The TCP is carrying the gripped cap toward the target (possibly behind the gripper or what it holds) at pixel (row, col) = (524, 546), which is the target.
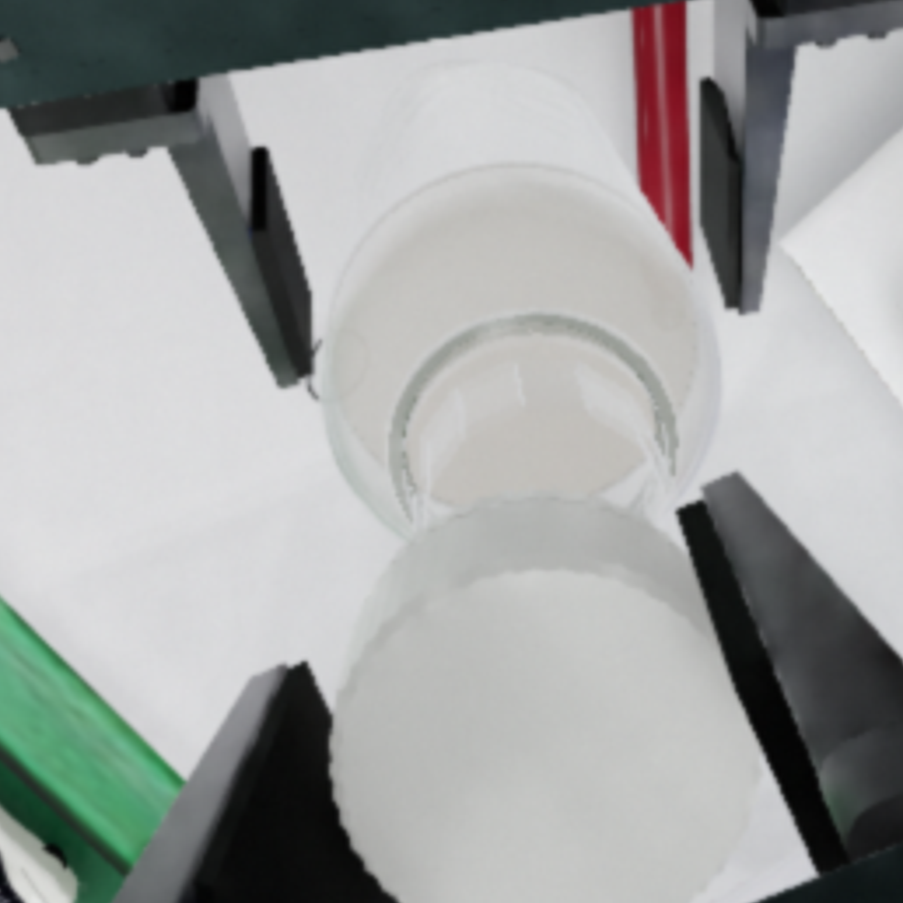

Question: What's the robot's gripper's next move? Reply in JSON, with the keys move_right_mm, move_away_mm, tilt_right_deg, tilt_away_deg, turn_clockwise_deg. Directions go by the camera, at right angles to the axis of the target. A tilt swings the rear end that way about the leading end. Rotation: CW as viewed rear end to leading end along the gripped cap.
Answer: {"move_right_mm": 3.3, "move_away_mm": 1.6, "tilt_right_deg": 2, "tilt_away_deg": 7, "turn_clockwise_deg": 0}
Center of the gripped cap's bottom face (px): (540, 670)
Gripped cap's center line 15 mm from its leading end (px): (545, 745)
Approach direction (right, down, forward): [-0.05, -0.27, 0.96]
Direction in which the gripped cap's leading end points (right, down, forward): [0.00, -0.16, 0.99]
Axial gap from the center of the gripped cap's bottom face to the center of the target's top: 34.0 mm
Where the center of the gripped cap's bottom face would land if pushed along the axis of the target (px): (518, 516)
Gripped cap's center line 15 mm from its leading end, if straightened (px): (553, 762)
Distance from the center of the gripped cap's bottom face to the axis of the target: 3.7 mm
